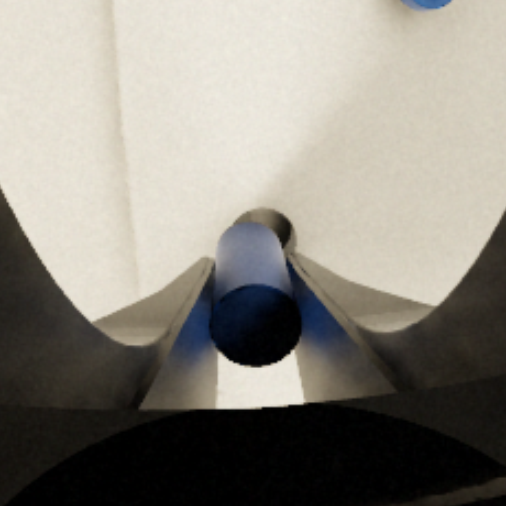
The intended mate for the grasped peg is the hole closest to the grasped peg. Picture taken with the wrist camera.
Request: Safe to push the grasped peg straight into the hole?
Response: No. Move the grasped peg 4 mm right and 2 mm to the near side. Then slide it straight in.
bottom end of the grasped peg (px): (248, 251)
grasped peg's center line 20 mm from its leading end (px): (250, 276)
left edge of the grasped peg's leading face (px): (216, 255)
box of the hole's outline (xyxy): [228, 208, 296, 273]
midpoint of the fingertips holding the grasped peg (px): (247, 269)
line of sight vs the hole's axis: 15°
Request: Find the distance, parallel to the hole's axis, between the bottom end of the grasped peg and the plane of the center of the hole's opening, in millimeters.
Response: Hard to tell from nearly end-on: roughly 0 to 7 mm. A look from the side would help.
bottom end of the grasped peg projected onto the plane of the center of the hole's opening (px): (248, 251)
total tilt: 0°
